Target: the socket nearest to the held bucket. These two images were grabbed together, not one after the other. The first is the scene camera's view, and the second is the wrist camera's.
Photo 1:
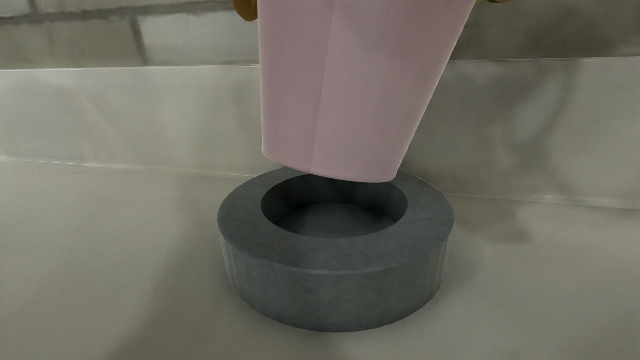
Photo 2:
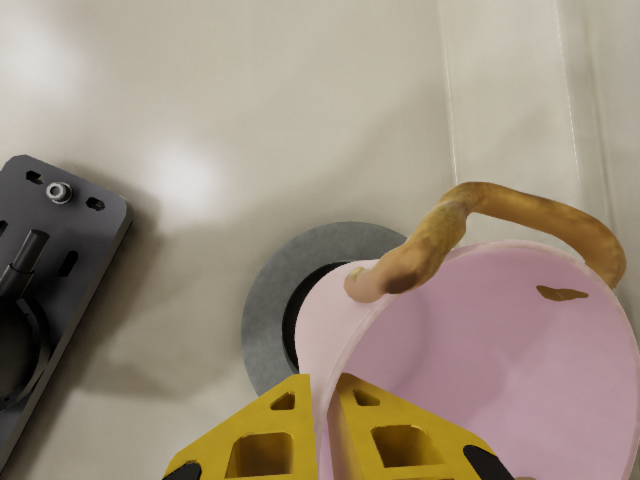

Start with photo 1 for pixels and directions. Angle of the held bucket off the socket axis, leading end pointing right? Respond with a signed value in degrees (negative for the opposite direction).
-12
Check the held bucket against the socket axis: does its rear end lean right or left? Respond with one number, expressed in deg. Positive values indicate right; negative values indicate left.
12
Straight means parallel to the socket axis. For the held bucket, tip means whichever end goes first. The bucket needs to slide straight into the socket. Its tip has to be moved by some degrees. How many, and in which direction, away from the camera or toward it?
8 degrees, away from the camera.
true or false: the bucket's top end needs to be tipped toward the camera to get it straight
true
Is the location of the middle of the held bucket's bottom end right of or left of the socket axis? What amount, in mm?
Left, 2 mm
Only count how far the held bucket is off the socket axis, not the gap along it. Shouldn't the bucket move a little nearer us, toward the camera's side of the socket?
Yes
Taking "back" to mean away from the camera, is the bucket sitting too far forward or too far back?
too far back
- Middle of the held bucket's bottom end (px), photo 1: (328, 161)
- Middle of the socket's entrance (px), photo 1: (333, 197)
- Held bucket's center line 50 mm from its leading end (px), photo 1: (348, 60)
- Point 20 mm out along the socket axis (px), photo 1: (332, 162)
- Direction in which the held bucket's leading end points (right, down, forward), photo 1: [-0.19, 0.95, 0.26]
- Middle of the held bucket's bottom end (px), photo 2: (364, 330)
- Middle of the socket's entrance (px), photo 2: (353, 331)
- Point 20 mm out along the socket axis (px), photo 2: (360, 336)
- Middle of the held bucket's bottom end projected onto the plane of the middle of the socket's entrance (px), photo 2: (356, 325)
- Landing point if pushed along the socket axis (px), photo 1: (329, 195)
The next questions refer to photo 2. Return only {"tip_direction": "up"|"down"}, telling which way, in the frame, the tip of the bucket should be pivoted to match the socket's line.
{"tip_direction": "down"}
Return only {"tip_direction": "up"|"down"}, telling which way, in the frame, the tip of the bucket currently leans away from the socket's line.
{"tip_direction": "up"}
